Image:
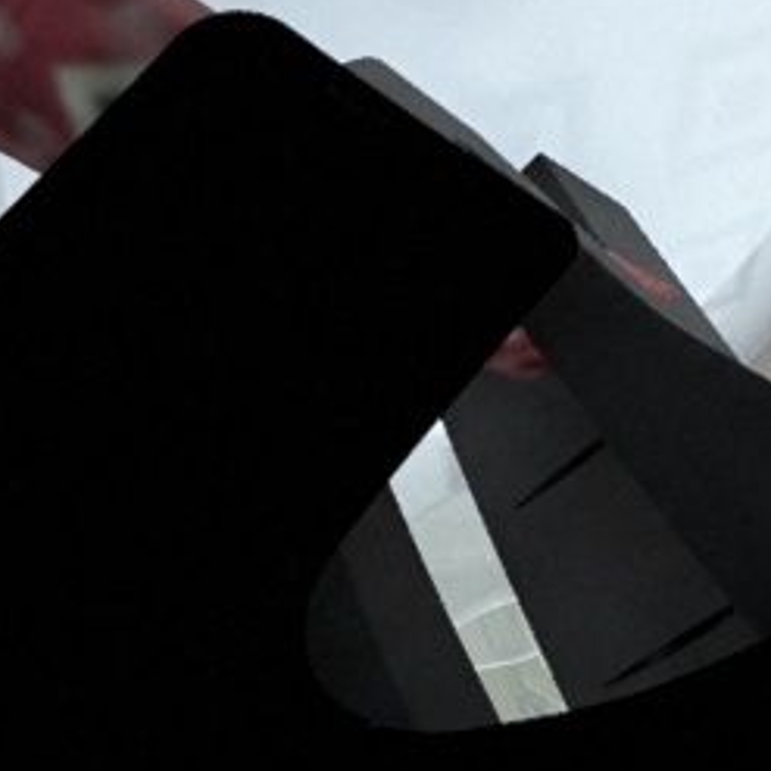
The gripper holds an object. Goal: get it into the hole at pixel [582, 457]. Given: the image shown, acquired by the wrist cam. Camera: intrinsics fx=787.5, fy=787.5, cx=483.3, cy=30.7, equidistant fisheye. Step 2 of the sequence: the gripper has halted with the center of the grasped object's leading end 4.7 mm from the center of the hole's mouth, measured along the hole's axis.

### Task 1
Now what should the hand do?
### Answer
Shift the object 16.4 mm down in the image. Then slide it straight in.
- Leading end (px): [601, 340]
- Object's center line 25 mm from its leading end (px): [477, 287]
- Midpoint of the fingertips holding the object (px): [330, 215]
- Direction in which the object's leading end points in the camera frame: [0.66, 0.51, 0.55]
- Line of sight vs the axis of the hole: 35 deg
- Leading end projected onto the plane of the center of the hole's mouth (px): [619, 347]
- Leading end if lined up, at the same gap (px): [562, 453]
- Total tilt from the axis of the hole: 1 deg
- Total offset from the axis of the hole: 16.4 mm
